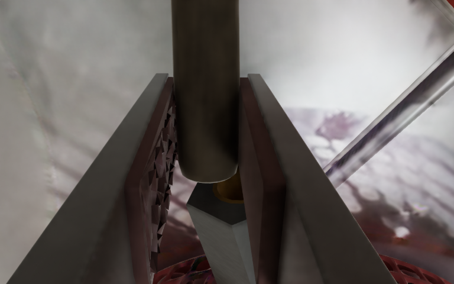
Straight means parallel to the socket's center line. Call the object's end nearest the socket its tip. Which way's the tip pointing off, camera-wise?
Toward the camera.
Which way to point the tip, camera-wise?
Away from the camera.
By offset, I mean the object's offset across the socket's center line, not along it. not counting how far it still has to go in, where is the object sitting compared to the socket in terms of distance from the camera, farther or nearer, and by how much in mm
nearer, 0.7 mm
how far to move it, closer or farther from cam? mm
farther, 0.7 mm
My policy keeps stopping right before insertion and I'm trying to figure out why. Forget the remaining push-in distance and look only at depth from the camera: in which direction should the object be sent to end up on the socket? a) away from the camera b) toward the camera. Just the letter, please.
a
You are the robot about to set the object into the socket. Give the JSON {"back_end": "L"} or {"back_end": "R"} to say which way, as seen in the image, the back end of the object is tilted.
{"back_end": "R"}
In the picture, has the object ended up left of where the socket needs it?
Yes
